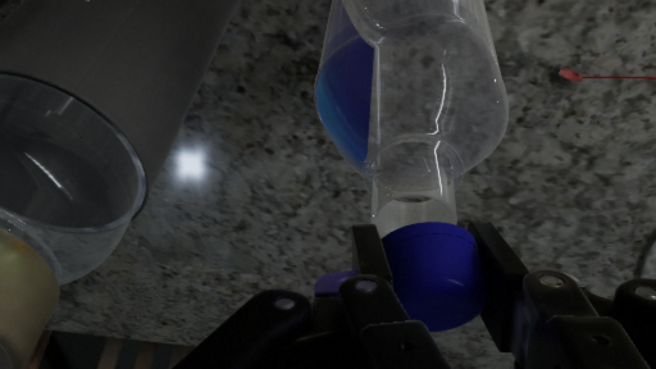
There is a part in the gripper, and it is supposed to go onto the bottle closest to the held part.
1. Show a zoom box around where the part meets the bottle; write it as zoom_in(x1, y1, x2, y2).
zoom_in(350, 150, 540, 340)
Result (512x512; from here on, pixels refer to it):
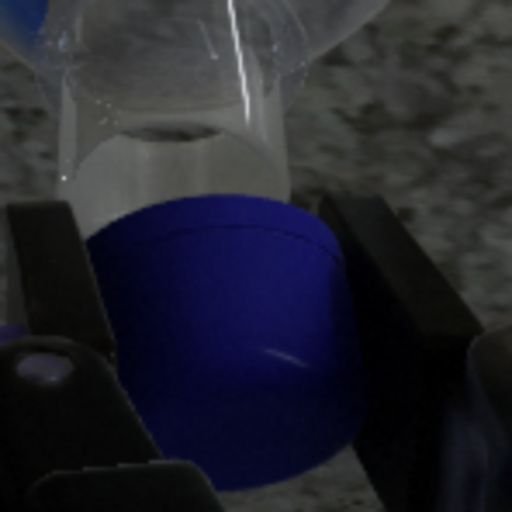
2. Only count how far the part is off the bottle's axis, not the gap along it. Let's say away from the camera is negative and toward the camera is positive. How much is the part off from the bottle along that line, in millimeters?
-4.9 mm
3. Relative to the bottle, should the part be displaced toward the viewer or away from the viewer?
Toward the viewer
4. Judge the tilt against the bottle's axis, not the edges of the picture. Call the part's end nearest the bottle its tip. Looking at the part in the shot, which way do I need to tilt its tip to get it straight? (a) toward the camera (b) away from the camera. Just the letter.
b
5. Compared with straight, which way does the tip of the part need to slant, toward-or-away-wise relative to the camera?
Away from the camera
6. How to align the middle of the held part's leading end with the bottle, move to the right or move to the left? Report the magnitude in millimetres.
left, 2.8 mm
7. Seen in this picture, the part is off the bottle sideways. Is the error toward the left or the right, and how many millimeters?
Toward the right, 2.8 mm
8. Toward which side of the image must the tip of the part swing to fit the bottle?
Right
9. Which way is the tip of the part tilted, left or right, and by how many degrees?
Left, 6 degrees
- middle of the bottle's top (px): (172,193)
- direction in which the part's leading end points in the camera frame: [-0.03, -0.77, 0.64]
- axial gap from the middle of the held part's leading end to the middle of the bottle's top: 7.2 mm
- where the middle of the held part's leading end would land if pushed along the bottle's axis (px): (198,223)
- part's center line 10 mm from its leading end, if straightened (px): (203,348)
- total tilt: 9 degrees
